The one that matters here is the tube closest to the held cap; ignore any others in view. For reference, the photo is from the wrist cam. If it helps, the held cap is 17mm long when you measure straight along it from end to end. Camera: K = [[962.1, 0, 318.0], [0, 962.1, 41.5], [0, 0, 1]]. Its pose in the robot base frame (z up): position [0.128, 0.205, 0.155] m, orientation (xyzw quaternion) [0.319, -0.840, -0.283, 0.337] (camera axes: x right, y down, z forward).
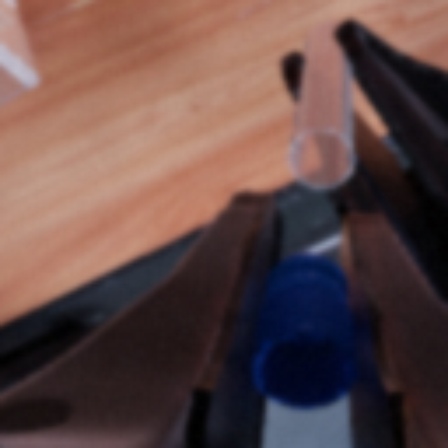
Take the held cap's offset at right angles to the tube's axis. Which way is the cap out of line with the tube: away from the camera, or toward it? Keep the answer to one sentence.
It is out of line toward the camera.
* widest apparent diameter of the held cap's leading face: 80 px
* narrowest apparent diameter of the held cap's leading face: 62 px

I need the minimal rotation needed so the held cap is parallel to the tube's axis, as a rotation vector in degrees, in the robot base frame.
[5, 8, -4]
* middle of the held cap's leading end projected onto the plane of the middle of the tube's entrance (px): (317, 142)

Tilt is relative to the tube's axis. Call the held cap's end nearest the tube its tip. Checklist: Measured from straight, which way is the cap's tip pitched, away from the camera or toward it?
The tip is pitched 10° toward the camera.

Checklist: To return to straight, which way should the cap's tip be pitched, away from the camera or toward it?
The tip should be pitched 10° away from the camera.

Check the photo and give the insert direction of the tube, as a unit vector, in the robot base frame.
[-0.63, 0.04, -0.78]
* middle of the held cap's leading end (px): (307, 278)
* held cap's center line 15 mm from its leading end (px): (304, 361)
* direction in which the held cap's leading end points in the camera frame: [0.02, -0.46, 0.89]

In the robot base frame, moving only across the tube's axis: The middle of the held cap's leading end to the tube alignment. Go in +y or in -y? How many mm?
+y, 1.7 mm
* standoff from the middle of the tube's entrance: 46.9 mm
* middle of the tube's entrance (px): (321, 158)
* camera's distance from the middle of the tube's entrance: 17.8 cm

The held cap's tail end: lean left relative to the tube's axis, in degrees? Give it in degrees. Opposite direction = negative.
-1

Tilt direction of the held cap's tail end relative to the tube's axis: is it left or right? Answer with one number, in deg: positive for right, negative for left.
1
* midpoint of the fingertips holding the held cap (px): (307, 196)
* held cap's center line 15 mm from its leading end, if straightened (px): (302, 344)

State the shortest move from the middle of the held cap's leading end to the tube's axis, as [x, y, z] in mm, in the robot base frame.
[-2.2, 1.7, 1.8]
